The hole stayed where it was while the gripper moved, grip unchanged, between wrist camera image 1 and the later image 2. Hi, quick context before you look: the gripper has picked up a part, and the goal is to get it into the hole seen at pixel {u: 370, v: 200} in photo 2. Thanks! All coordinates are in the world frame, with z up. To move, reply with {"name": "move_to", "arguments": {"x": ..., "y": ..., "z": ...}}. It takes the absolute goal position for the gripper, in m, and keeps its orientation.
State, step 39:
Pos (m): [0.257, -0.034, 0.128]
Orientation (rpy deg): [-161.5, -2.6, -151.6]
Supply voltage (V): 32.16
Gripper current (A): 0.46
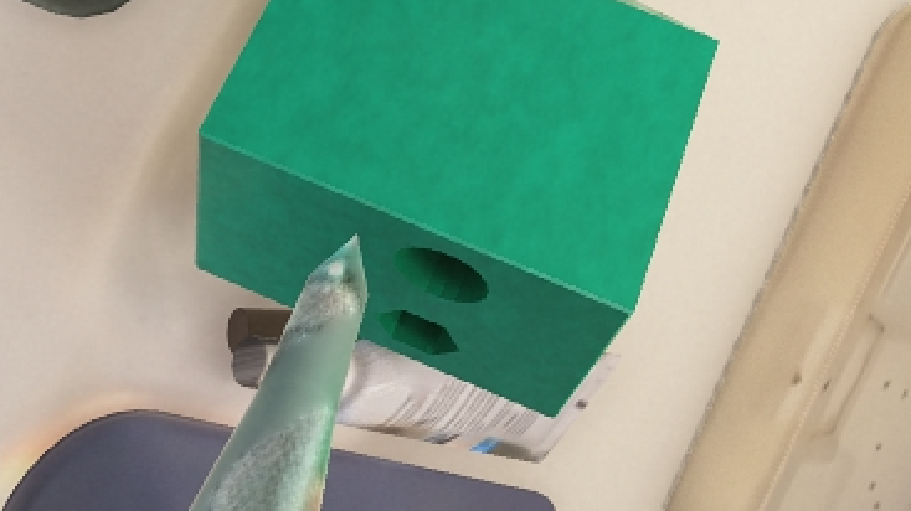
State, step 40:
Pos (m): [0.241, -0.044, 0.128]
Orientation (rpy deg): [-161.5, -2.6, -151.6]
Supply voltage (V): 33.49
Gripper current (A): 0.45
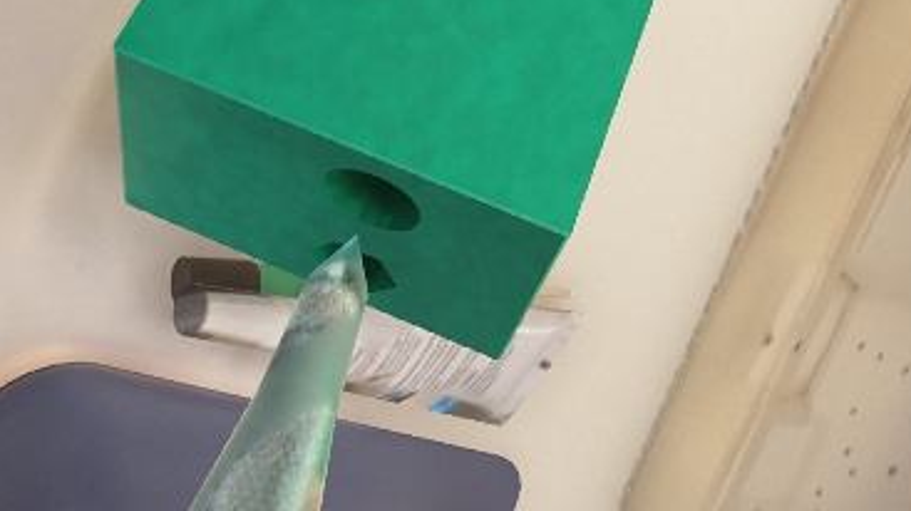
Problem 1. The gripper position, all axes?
[0.241, -0.044, 0.128]
